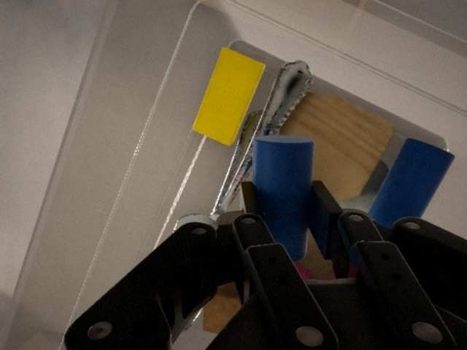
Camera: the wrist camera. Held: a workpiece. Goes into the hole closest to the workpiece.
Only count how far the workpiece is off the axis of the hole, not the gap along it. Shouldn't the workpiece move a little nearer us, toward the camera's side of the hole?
Yes
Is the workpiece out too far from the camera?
Yes
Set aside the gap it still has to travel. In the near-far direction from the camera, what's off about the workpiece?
It's too far from the camera.
